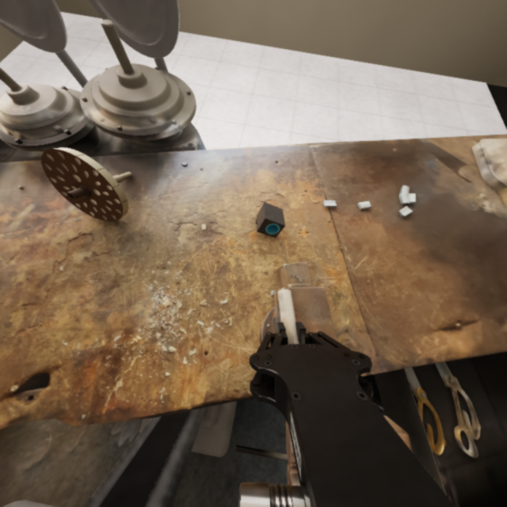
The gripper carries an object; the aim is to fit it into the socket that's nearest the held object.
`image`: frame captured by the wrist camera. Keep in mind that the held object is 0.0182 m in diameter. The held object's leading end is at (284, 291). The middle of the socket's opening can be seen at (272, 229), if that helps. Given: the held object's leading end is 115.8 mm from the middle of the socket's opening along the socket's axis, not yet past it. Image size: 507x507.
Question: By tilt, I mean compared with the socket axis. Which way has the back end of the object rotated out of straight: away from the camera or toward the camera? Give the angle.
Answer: Away from the camera, 5°
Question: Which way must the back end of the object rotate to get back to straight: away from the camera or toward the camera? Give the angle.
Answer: Toward the camera, 5°
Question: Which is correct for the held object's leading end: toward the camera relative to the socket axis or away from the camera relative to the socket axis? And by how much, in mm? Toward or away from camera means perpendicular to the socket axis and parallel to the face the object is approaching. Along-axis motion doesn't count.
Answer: Can't tell exactly from this view: probably between 11 mm away and 22 mm away. I'd look again from closer, or from another side.
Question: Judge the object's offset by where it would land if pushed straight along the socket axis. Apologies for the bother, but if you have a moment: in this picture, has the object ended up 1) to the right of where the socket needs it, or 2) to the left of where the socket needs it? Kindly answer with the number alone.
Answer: 1
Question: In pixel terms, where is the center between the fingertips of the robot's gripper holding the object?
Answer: (289, 328)
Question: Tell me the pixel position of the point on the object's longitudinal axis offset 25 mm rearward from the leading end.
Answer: (286, 310)
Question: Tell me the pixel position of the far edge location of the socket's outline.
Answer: (273, 233)
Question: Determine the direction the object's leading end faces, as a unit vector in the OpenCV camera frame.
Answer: [-0.01, -0.83, 0.55]
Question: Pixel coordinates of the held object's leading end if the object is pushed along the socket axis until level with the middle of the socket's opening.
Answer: (277, 233)
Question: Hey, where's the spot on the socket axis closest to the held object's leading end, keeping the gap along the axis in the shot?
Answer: (278, 287)
